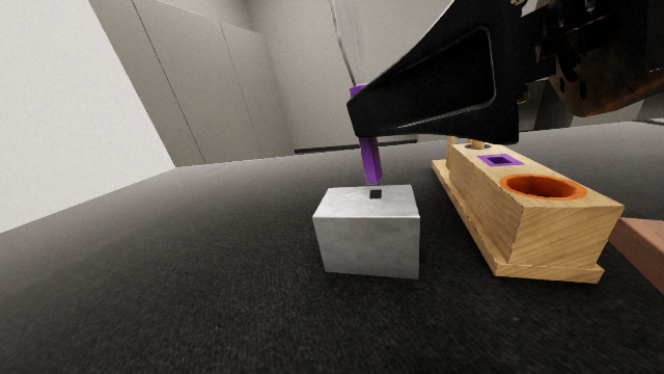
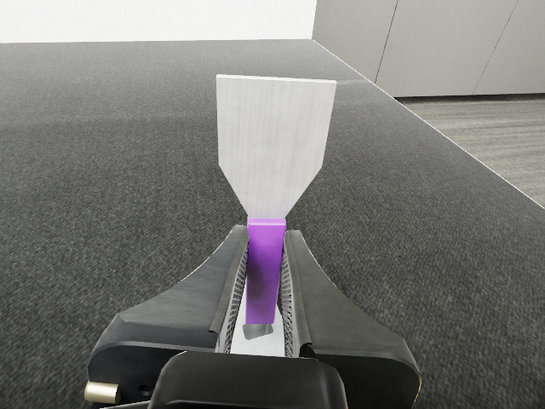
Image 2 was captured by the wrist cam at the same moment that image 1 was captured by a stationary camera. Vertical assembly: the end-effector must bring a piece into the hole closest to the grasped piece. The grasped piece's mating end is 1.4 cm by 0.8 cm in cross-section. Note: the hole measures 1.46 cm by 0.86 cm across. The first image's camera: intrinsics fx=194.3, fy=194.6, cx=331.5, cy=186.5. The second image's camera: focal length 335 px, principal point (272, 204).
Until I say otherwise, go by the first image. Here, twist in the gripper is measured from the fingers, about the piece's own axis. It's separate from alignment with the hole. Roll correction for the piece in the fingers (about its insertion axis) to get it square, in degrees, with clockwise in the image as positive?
6.1°
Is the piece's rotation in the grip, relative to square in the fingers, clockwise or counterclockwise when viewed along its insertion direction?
Counterclockwise
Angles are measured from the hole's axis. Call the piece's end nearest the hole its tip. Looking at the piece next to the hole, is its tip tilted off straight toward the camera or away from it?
Its tip is tilted off toward the camera.
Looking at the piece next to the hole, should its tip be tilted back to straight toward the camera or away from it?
Its tip should be tilted back away from the camera.
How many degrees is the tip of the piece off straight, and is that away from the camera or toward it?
1.8°, toward the camera
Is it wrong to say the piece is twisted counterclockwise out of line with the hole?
Yes
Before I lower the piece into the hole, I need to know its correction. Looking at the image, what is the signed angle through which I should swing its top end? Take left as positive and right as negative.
-4.5°
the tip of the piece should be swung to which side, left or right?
left
